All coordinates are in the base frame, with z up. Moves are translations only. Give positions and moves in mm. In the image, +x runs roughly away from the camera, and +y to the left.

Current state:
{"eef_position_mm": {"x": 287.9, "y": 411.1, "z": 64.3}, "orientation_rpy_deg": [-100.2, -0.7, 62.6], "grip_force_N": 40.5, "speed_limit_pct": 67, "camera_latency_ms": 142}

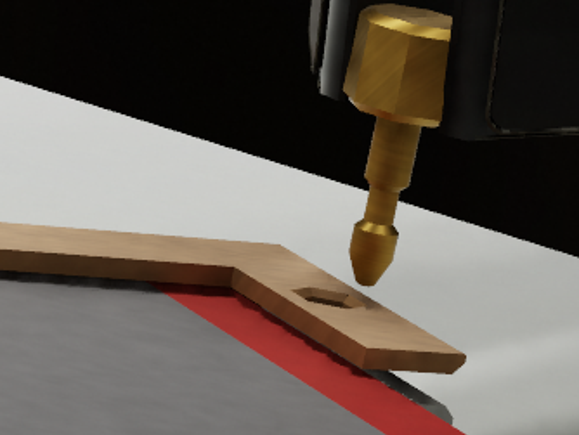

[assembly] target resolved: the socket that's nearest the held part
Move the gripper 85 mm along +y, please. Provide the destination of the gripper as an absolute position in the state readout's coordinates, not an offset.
{"x": 287.9, "y": 496.1, "z": 64.3}

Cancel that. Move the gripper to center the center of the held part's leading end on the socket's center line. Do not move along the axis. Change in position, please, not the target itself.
{"x": -2.3, "y": 4.2, "z": 0.0}
